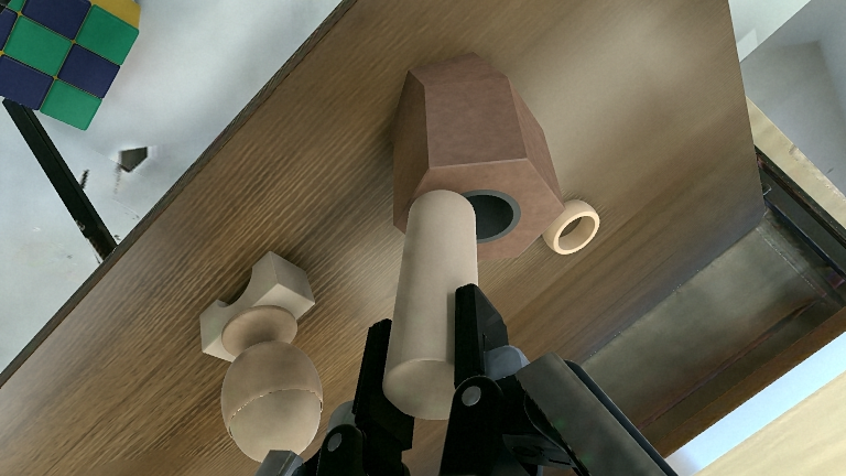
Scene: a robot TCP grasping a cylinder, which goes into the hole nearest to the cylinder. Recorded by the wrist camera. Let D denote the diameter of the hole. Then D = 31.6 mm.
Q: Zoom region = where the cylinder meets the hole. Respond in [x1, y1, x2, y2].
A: [320, 136, 660, 476]
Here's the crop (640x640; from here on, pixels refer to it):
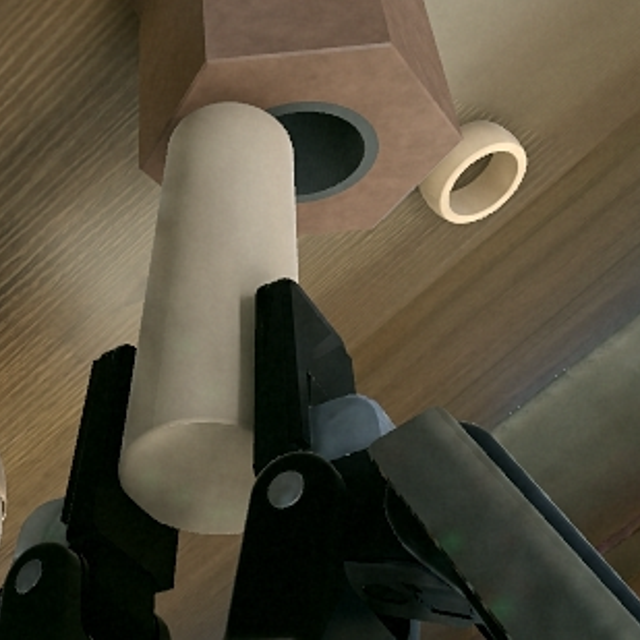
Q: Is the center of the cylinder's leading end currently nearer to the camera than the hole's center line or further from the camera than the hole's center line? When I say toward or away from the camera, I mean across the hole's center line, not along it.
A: Nearer
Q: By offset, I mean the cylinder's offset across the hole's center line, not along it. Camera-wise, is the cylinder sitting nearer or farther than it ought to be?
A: nearer
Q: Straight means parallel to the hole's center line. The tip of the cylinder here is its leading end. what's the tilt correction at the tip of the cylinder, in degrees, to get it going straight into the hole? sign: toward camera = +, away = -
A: +15°
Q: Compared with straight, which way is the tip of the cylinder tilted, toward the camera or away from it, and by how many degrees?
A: Away from the camera, 15°
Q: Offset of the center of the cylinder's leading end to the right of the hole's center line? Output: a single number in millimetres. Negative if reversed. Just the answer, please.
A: -16
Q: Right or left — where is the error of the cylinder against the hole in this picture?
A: Left
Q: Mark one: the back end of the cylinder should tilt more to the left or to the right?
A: right
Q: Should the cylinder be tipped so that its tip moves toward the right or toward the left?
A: Its tip should move toward the left.
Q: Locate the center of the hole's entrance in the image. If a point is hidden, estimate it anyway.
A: (299, 155)
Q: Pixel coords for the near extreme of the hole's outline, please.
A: (297, 112)
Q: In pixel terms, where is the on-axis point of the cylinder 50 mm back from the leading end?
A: (221, 302)
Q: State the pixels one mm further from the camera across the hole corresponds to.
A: 2.6
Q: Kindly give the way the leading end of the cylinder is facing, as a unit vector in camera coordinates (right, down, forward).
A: [0.06, -0.60, 0.79]
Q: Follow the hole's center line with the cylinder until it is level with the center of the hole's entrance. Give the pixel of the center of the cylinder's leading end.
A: (229, 140)
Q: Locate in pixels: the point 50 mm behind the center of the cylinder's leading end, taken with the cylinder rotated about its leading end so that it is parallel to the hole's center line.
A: (244, 343)
